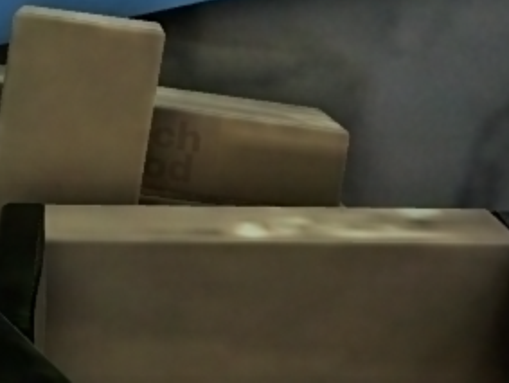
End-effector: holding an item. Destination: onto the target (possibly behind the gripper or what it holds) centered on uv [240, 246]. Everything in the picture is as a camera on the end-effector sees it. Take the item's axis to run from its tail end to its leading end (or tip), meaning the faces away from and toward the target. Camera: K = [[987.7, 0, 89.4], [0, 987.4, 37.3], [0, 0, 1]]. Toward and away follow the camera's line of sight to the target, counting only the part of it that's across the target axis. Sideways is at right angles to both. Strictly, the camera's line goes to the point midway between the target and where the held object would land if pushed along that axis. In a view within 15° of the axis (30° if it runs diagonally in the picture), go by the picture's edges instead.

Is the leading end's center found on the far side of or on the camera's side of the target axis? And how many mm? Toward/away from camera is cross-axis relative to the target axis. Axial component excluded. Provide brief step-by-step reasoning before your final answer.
Leading end at (252, 278), target at (240, 246)
Gap along the axis ≈ 17.1 mm
Pushed straight on, it lands at (239, 246)
Its miss has a component of 1.2 px towards the camera
Scale that way ≈ 5.37 px/mm
Offset = 1.2 / 5.37 = 0.2 mm
Answer: 0.2 mm to the camera's side
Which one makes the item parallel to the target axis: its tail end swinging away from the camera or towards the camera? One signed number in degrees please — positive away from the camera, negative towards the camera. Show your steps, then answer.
Leading end at (252, 278)
10 mm back along its center line: (263, 305)
If it were straight, that would be at (261, 300)
The difference has a component of 4.9 px away from the camera
At about 6.28 px/mm, that's 4.9 / 6.28 = 0.8 mm
Its tail end leans asin(0.8 / 10) = 5° that way, so its leading end points towards the camera
Answer: -5
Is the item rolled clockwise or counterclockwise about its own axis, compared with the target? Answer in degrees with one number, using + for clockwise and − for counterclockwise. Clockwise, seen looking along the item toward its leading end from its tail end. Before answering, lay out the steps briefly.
Across its leading end, its midline runs from (23, 276) to (480, 280)
Matched to the target, that would run from (24, 253) to (477, 303)
So it's rolled about 6° counterclockwise
Answer: -6
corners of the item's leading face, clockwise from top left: (23, 202), (486, 207), (474, 351), (23, 348)
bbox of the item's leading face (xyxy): [23, 202, 486, 351]
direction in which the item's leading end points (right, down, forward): [-0.01, -0.17, 0.99]
